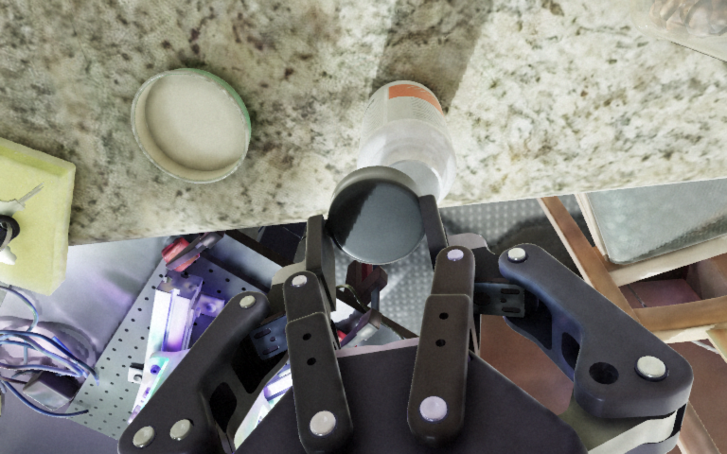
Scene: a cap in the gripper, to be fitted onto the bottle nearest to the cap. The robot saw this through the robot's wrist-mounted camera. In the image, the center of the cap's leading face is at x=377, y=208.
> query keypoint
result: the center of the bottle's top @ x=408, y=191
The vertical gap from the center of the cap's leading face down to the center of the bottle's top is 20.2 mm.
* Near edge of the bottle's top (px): x=408, y=159
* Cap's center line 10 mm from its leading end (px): x=377, y=220
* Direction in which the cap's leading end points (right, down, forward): [0.03, -0.51, 0.86]
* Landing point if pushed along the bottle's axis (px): x=378, y=187
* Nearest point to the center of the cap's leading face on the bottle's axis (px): x=410, y=212
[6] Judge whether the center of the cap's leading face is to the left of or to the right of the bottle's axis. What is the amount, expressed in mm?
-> Left, 14.0 mm
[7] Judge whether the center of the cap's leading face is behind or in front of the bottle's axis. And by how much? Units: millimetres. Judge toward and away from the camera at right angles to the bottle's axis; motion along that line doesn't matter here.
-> In front, 2.3 mm
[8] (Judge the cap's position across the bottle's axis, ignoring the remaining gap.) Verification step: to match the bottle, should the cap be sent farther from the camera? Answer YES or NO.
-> YES
